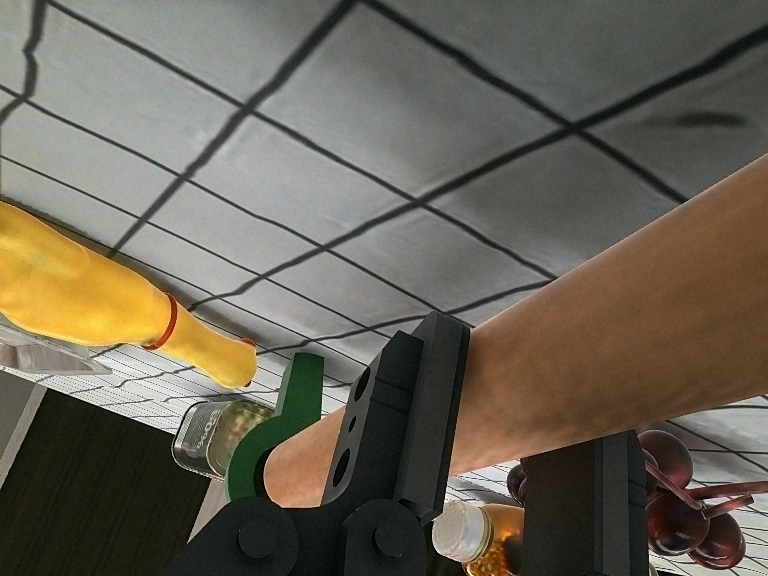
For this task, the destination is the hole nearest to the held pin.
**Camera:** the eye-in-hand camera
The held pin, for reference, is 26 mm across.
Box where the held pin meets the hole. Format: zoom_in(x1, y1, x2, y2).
zoom_in(220, 430, 360, 570)
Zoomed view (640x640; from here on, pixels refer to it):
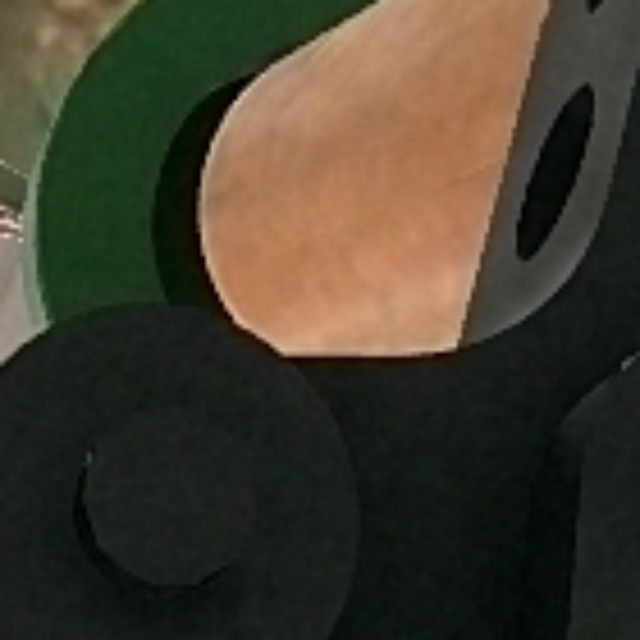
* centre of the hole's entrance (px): (332, 220)
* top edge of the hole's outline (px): (338, 38)
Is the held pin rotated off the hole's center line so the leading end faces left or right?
left
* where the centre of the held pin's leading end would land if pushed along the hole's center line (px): (331, 220)
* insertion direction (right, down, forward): [-0.21, 0.25, 0.94]
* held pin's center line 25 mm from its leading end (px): (455, 172)
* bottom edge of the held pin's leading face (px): (363, 388)
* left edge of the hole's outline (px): (151, 219)
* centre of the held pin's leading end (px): (364, 210)
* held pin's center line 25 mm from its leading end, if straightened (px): (404, 198)
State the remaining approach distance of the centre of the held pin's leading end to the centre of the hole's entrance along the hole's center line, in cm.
Can't tell exactly from nearly end-on: roughly 1.00 to 4.20 cm. A side view would help.
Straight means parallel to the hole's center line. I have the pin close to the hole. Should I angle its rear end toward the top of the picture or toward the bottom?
Bottom
